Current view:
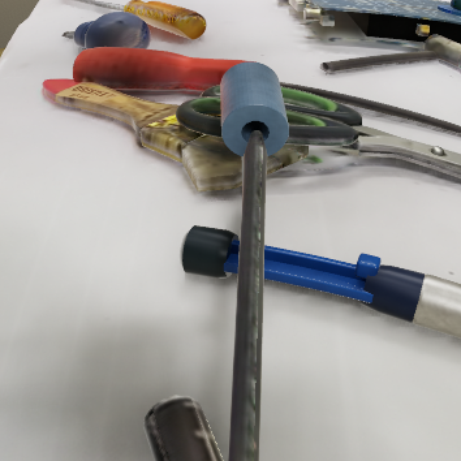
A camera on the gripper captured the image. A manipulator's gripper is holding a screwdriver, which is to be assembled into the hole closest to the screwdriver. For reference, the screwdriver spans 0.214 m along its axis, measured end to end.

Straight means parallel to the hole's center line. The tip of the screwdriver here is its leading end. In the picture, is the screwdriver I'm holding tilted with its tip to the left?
No
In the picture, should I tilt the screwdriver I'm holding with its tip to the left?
Yes
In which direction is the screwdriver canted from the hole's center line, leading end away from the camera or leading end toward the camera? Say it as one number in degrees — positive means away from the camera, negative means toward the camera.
-5
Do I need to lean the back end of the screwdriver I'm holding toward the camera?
Yes.
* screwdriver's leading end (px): (256, 134)
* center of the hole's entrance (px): (255, 132)
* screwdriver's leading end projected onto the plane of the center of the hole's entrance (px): (256, 131)
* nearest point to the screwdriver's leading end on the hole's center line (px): (255, 135)
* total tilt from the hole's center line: 7°
